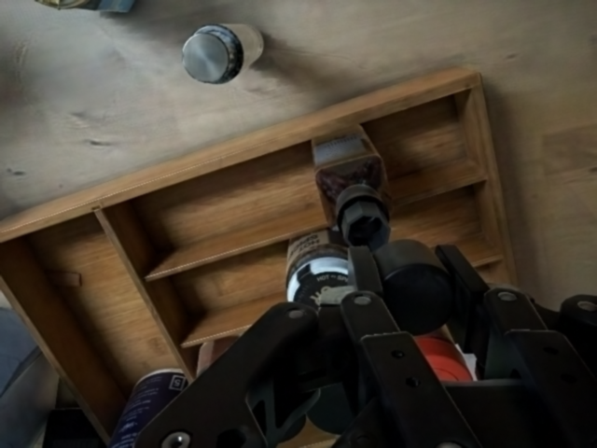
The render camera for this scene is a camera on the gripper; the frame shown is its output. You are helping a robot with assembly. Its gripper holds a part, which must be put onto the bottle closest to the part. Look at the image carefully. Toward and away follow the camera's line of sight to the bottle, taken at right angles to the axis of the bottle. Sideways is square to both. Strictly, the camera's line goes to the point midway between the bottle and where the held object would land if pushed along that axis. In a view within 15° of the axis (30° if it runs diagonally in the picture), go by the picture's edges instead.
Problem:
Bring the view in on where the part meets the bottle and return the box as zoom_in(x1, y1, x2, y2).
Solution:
zoom_in(290, 140, 500, 350)
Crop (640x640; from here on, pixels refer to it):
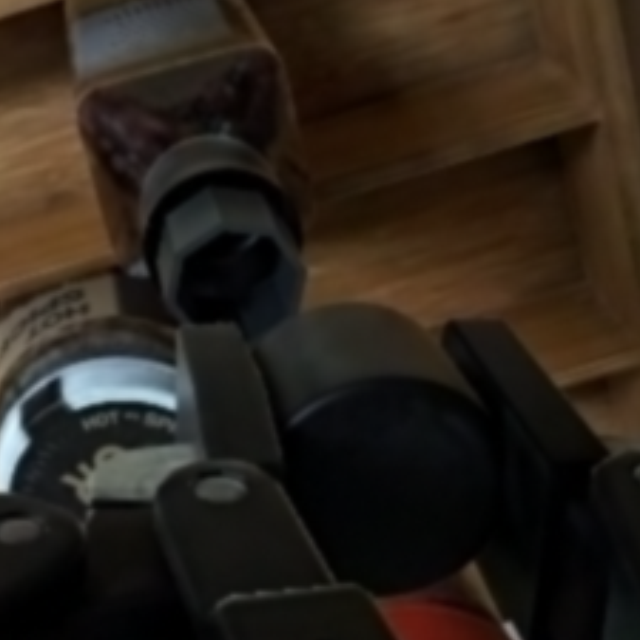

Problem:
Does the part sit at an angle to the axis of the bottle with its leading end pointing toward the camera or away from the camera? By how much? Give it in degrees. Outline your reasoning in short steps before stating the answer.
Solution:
If it were straight, the part would be seen about 31° from end-on
It's seen about 31° from end-on
Its tail end leans 31 - 31 = 0°
So: 0°

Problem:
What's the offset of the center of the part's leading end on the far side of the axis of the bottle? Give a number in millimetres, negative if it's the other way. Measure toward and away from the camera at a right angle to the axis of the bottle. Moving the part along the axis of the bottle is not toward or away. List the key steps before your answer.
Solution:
Leading end at (343, 402), bottle at (236, 287)
Gap along the axis ≈ 48.6 mm
Pushed straight on, it lands at (277, 244)
Its miss has a component of 26.2 px toward the camera
Scale that way ≈ 6.07 px/mm
Offset = 26.2 / 6.07 = 4.3 mm
So: -4.3

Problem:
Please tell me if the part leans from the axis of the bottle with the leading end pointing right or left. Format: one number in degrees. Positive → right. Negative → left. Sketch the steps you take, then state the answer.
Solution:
Leading end at (343, 402)
20 mm back along its center line: (383, 491)
If it were straight, that would be at (382, 494)
The difference has a component of 2.2 px right
At about 9.67 px/mm, that's 2.2 / 9.67 = 0.2 mm
Its tail end leans asin(0.2 / 20) = 1° that way, so its leading end points left
So: -1

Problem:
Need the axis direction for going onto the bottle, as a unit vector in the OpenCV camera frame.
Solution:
[0.00, -0.39, 0.92]

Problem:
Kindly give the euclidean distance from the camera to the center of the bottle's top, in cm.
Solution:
22.0 cm

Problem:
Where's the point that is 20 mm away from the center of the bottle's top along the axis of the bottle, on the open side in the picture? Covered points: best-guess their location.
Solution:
(256, 346)

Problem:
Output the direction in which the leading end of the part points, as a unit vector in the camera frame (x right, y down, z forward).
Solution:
[-0.01, -0.38, 0.93]

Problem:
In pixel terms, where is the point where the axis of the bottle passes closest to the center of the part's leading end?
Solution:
(291, 453)
